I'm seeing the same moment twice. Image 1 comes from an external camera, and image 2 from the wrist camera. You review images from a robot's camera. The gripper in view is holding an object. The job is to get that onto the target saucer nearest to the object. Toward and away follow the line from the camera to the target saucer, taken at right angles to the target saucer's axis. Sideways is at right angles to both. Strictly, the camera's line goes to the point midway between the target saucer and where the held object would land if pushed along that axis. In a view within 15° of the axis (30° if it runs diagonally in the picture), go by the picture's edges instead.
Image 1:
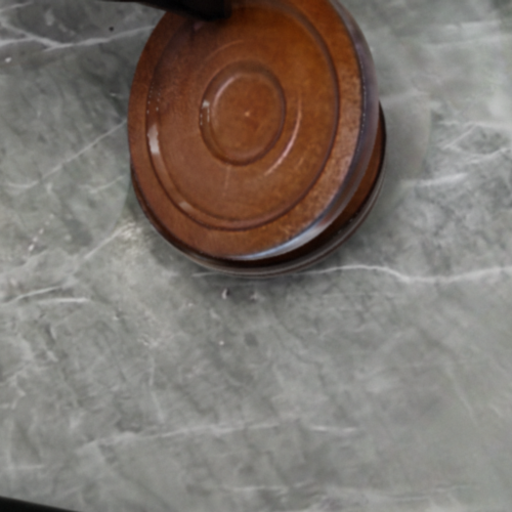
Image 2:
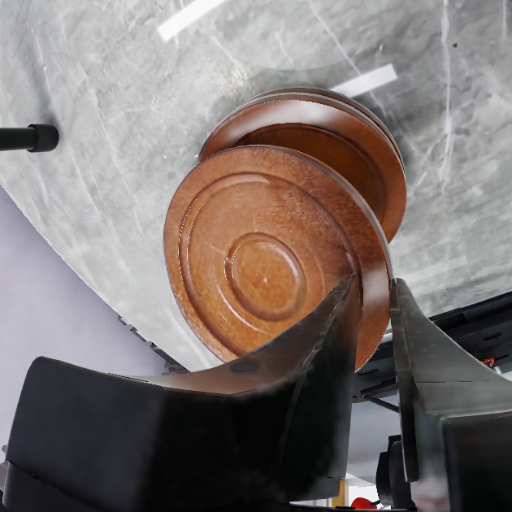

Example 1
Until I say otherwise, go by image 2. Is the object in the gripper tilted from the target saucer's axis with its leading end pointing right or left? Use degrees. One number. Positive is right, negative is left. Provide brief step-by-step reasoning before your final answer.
Leading end at [271, 272]
10 mm back along its center line: [260, 280]
If it were straight, that would be at [267, 289]
The difference has a component of 8.8 px left
At about 2.34 px/mm, that's 8.8 / 2.34 = 3.8 mm
Its tail end leans asin(3.8 / 10) = 22° that way, so its leading end points right
Answer: 22

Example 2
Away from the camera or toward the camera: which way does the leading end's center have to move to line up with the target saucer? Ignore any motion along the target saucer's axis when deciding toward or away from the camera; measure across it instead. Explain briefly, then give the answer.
Image 2: leading end at [271, 272], target saucer at [296, 203]
Image 1: leading end at [253, 116], target saucer at [254, 144]
Let g be the gap along the axis, d the offset away from image 2's camera, and s the offset to the right in image 2
s ≈ -4.8 mm
In image 2 it looks 32.4 mm out along the axis: 0.6 g + 0.8 d + 0.02 s = 32.4
In image 1 it looks 9.8 mm out along the axis: 0.45 g - 0.58 d + 0.68 s = 9.8
Solving: g = 41.4 mm, d = 9.6 mm
Answer: Toward

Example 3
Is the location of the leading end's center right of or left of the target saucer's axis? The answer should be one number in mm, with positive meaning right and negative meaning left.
-4.8

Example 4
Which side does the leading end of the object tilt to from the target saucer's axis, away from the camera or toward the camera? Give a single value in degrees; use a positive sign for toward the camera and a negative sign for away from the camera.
-19
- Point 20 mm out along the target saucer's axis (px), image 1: [244, 124]
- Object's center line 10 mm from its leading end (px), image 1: [238, 114]
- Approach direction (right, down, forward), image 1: [0.23, 0.29, 0.93]
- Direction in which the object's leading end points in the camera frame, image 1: [0.60, -0.03, 0.80]
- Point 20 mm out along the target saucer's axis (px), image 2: [291, 228]
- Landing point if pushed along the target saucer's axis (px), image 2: [284, 215]
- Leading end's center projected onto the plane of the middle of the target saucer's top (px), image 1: [272, 158]

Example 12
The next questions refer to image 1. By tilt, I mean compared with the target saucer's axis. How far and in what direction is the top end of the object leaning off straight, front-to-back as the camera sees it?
6° toward the camera

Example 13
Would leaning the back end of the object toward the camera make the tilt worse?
Yes
